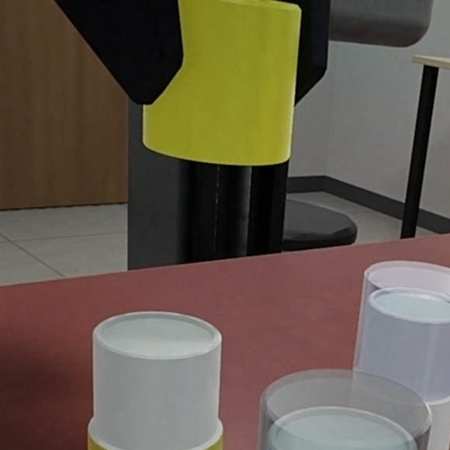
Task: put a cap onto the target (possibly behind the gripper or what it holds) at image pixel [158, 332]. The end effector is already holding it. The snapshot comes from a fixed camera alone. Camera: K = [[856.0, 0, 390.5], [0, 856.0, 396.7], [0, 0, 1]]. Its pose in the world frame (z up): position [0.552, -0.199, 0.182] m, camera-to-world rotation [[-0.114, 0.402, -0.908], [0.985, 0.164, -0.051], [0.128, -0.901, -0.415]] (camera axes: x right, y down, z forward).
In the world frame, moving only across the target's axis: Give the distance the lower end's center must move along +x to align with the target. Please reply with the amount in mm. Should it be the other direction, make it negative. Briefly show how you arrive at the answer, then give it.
Move right ≈ -9.3 mm, along [-0.31, 0.95, 0.00]
Move to the far side ≈ -7.2 mm, along [-0.95, -0.31, 0.00]
x: -9.3 × -0.31 + -7.2 × -0.95 = 9.7 mm
So: 9.7

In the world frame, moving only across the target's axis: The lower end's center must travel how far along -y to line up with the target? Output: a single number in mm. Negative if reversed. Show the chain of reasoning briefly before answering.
Move right ≈ -9.3 mm, along [-0.31, 0.95, 0.00]
Move to the far side ≈ -7.2 mm, along [-0.95, -0.31, 0.00]
y: -9.3 × 0.95 + -7.2 × -0.31 = -6.6 mm
So: 6.6

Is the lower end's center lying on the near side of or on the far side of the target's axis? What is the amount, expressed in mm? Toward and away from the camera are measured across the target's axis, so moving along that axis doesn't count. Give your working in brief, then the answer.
Lower end at (217, 149), target at (158, 332)
Gap along the axis ≈ 32.0 mm
Pushed straight on, it lands at (210, 320)
Its miss has a component of 14.0 px to the far side
Scale that way ≈ 1.94 px/mm
Offset = 14.0 / 1.94 = 7.2 mm
So: far side, 7.2 mm

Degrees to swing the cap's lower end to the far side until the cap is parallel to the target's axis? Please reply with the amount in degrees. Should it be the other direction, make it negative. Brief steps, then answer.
If it were straight, the cap would be seen about 80° from end-on
It's seen about 80° from end-on
Its tail end leans 80 - 80 = 0°
So: 0

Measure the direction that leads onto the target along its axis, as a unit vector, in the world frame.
[0.00, 0.00, -1.00]

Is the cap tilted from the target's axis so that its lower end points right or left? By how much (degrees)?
0°

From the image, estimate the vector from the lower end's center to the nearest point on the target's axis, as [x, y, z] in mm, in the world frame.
[9.8, -6.6, 0.0]
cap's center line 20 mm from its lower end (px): (223, 26)
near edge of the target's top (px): (155, 357)
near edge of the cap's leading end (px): (219, 163)
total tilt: 0°
